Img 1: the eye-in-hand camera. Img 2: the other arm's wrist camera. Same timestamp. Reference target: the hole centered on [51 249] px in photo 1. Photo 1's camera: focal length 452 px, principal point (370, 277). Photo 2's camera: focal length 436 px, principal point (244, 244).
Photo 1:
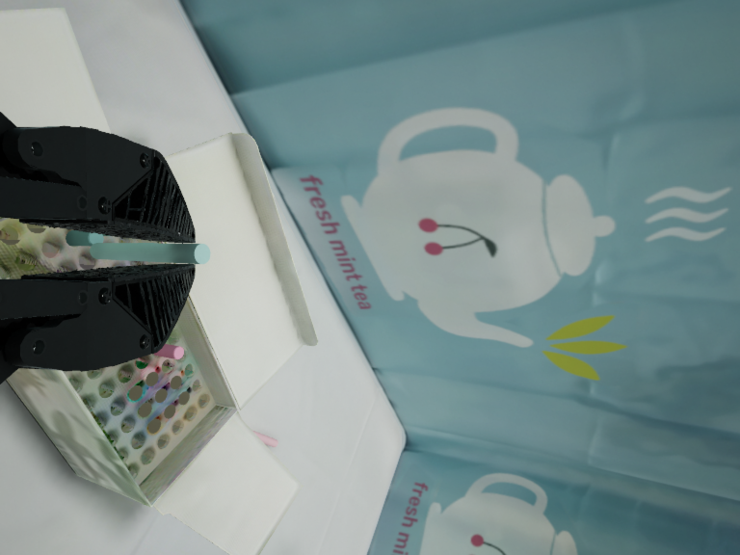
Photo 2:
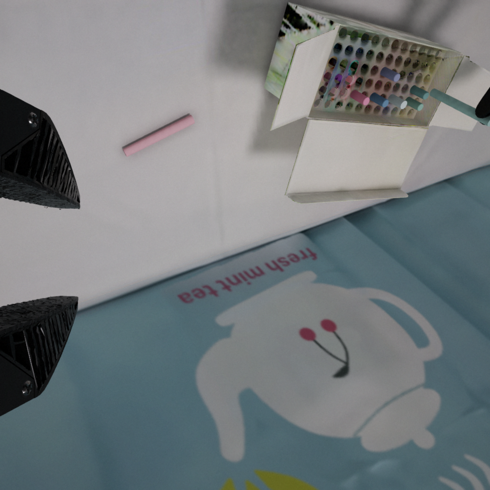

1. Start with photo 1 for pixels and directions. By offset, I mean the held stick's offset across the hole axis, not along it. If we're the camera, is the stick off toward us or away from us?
away from us
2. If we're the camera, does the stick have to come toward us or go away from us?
toward us
